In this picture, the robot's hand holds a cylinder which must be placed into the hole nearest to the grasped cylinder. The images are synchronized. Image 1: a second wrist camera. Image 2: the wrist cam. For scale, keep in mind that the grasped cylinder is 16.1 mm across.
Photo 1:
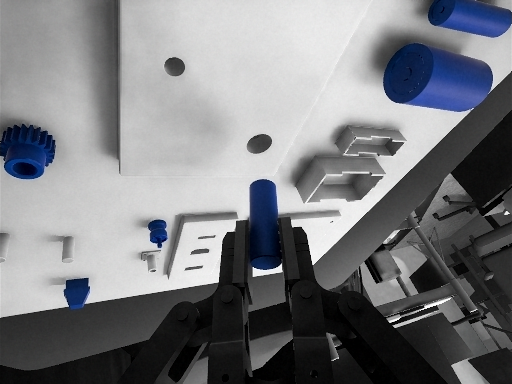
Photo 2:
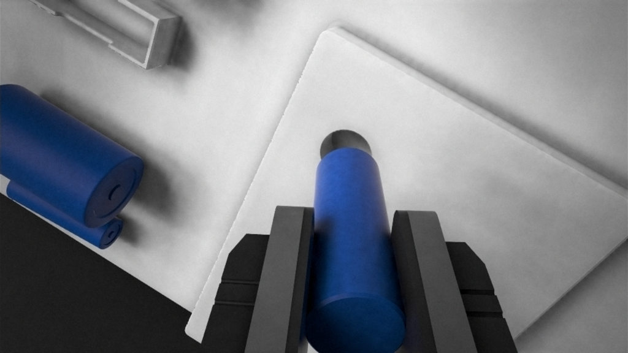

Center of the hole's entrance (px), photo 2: (345, 155)
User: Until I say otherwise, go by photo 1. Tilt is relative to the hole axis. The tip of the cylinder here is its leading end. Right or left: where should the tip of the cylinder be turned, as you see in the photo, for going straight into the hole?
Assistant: left
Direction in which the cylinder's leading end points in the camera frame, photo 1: [-0.02, -0.78, 0.63]
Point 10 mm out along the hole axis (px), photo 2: (337, 167)
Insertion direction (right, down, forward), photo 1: [-0.29, -0.78, 0.55]
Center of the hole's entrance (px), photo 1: (259, 144)
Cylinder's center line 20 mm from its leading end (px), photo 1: (263, 214)
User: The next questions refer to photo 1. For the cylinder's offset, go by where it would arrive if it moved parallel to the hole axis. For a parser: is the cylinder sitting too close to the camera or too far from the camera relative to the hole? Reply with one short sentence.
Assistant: It is too far from the camera.
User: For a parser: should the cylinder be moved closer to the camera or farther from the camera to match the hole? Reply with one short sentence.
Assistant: It should be moved closer to the camera.
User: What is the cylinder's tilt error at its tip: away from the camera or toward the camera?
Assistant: The tip is off by 8° away from the camera.
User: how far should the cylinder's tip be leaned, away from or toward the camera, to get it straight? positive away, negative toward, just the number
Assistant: -8°
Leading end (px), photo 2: (347, 175)
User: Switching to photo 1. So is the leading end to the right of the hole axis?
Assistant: No
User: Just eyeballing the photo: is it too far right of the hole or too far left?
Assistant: It's too far left.
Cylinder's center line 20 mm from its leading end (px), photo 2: (350, 221)
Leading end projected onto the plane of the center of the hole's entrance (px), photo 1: (249, 153)
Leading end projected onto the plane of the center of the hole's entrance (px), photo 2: (368, 139)
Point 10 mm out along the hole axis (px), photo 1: (264, 155)
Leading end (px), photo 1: (262, 187)
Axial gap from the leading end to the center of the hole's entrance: 28.2 mm
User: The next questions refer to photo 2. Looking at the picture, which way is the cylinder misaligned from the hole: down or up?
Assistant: Up
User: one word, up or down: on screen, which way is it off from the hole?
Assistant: up
